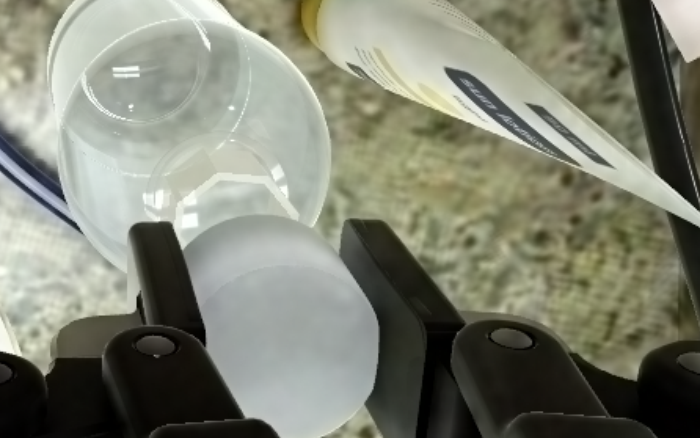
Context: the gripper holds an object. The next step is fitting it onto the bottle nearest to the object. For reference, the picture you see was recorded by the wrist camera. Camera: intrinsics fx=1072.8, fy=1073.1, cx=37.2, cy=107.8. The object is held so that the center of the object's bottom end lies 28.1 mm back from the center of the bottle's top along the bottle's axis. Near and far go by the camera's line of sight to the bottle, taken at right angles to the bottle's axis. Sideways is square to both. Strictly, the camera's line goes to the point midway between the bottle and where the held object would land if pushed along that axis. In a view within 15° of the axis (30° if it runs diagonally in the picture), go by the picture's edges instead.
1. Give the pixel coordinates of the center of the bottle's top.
x=234, y=233
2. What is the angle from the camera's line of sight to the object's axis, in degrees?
27°
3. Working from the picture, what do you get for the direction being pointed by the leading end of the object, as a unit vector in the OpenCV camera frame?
[-0.01, -0.26, 0.97]
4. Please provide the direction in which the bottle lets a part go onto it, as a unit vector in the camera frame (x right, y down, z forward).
[0.00, -0.24, 0.97]
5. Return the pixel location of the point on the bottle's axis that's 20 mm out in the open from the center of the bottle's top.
x=257, y=276
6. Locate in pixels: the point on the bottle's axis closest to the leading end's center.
x=268, y=297
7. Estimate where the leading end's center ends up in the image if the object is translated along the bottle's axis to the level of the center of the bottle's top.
x=223, y=237
